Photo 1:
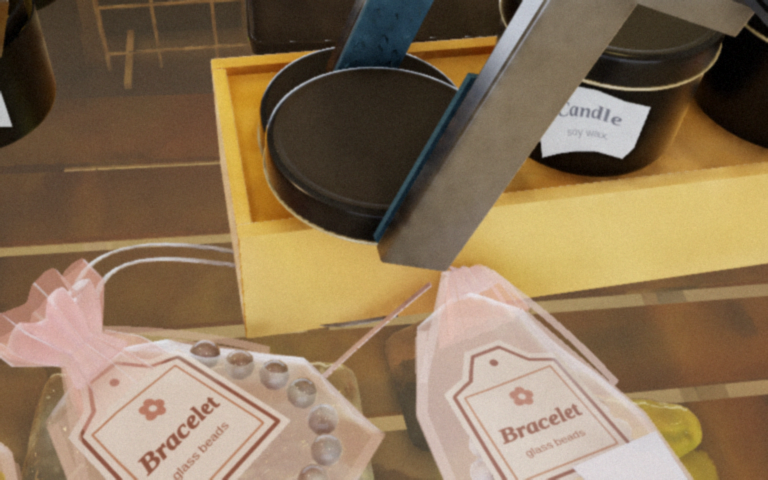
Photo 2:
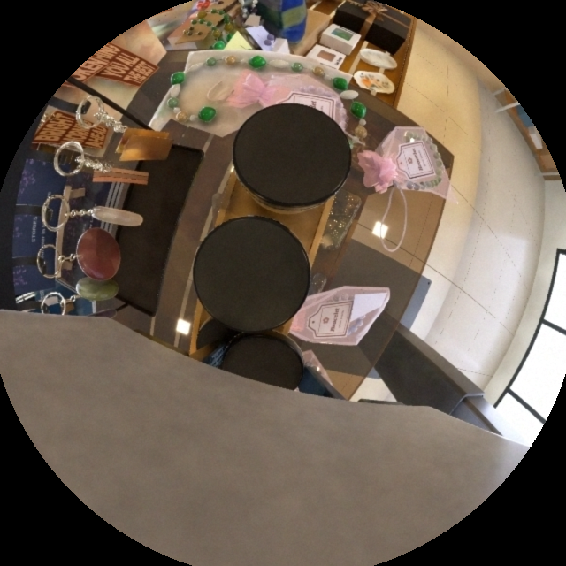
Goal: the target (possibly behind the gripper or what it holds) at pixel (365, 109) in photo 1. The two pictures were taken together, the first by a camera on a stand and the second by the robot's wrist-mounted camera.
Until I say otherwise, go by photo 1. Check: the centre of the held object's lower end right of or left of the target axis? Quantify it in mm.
right, 6.0 mm

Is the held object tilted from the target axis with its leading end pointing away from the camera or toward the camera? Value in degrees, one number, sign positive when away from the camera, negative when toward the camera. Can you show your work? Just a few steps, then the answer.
Leading end at (381, 161)
10 mm back along its center line: (383, 134)
If it were straight, that would be at (384, 136)
The difference has a component of 1.8 px away from the camera
At about 2.49 px/mm, that's 1.8 / 2.49 = 0.7 mm
Its back end leans asin(0.7 / 10) = 4° that way, so its leading end points toward the camera
Final answer: -4

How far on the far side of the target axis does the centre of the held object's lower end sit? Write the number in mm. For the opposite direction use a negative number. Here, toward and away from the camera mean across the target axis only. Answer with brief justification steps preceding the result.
Photo 1: leading end at (381, 161), target at (365, 109)
Photo 2: leading end at (263, 364), target at (232, 352)
Let g be the gap along the axis, d the offset away from photo 1's camera, and s the offset to the right in photo 1
s ≈ 6.0 mm
In photo 1 it looks -14.4 mm out along the axis: 0.75 g + 0.67 d - 0.01 s = -14.4
In photo 2 it looks 26.8 mm across the axis (right is positive): -0.97 d + 0.23 s = 26.8
Solving: g = 4.3 mm, d = -26.2 mm
Final answer: -26.2
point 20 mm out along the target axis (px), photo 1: (370, 57)
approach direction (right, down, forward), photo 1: [-0.08, 0.64, 0.77]
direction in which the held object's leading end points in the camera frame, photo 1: [-0.07, 0.69, 0.72]
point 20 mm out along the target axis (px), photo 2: (228, 366)
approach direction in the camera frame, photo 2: [-0.05, -0.24, 0.97]
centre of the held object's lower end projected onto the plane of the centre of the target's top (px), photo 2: (263, 361)
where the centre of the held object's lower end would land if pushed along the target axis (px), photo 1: (380, 171)

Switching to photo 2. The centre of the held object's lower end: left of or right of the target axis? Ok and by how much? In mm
right, 26.5 mm

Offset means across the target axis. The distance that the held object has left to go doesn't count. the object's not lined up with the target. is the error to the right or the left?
to the right
